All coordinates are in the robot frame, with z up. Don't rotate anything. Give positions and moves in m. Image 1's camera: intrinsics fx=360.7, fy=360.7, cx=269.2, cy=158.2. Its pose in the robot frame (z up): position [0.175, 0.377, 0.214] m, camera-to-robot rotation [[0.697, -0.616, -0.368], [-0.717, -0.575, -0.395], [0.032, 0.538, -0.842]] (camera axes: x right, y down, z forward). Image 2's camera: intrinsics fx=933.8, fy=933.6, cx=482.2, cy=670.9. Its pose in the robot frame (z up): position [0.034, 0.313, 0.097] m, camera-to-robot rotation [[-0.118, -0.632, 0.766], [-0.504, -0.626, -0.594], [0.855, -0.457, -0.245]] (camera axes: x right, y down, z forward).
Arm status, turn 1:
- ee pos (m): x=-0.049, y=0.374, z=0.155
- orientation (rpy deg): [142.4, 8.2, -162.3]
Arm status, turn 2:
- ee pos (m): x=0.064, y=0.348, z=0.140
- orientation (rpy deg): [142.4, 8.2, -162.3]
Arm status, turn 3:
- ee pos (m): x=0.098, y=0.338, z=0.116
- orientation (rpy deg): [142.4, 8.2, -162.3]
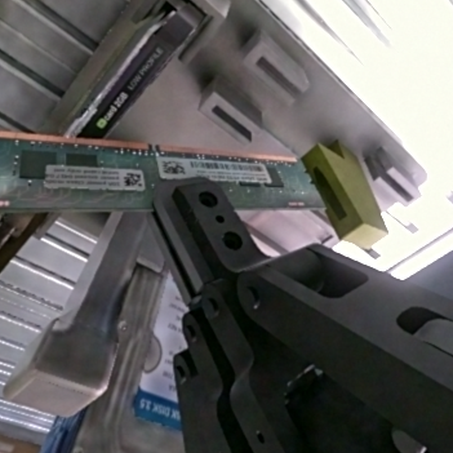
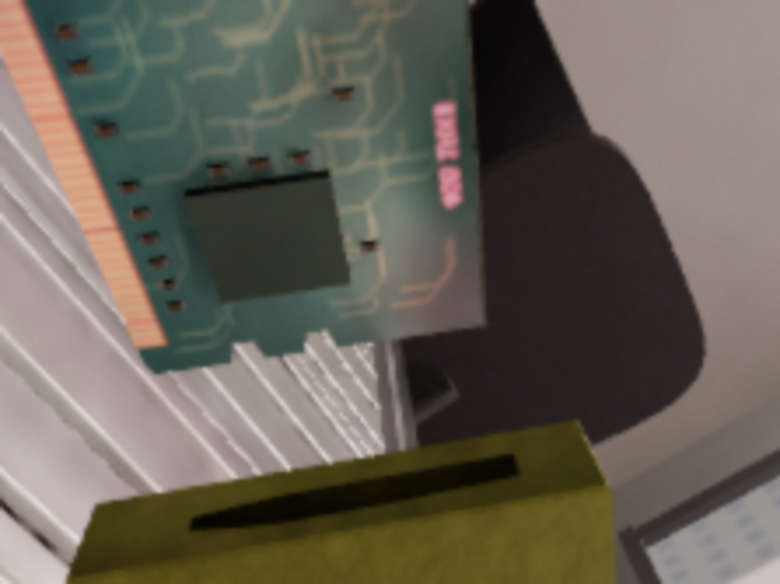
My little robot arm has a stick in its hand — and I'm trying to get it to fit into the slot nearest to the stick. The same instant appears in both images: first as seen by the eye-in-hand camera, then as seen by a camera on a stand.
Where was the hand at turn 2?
x=0.064, y=0.348, z=0.140
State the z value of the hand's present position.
0.116
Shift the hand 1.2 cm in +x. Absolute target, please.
x=0.110, y=0.338, z=0.116
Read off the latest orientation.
[142.4, 8.2, -162.3]
